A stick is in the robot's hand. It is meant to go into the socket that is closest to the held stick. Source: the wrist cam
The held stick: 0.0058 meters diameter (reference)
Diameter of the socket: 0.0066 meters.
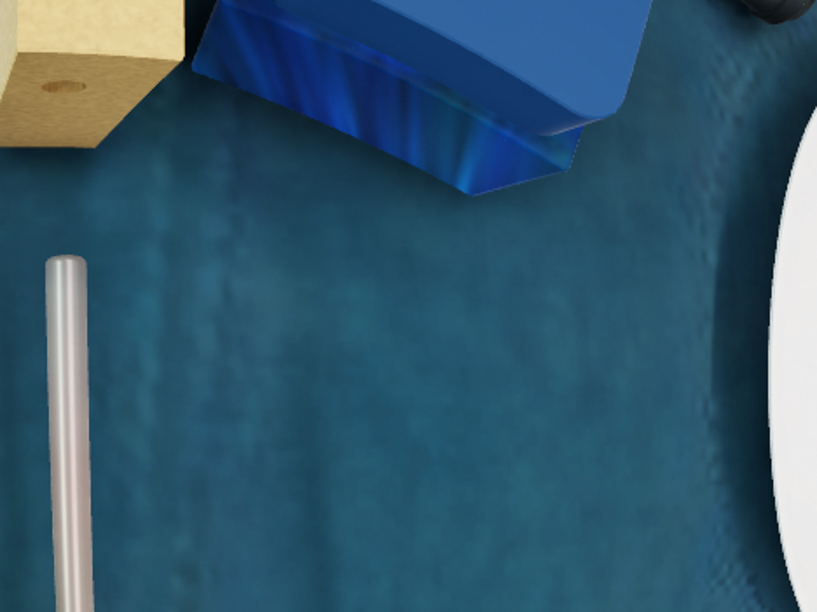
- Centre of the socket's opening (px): (63, 87)
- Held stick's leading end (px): (65, 257)
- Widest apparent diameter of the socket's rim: 46 px
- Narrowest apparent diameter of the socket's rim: 13 px
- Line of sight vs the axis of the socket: 72°
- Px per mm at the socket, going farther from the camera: 1.9
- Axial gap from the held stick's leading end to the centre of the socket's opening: 27.5 mm
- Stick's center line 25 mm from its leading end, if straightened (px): (68, 423)
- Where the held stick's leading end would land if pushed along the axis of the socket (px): (65, 83)
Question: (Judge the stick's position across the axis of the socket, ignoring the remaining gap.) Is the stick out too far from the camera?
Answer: No
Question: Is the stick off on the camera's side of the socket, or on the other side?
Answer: the camera's side
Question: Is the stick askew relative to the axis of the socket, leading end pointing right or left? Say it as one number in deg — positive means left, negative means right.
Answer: 0
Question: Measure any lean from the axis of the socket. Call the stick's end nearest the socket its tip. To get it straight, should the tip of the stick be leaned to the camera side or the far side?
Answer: Lean it 7° to the camera side.
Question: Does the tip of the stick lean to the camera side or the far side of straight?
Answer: It leans to the far side, by 7°.
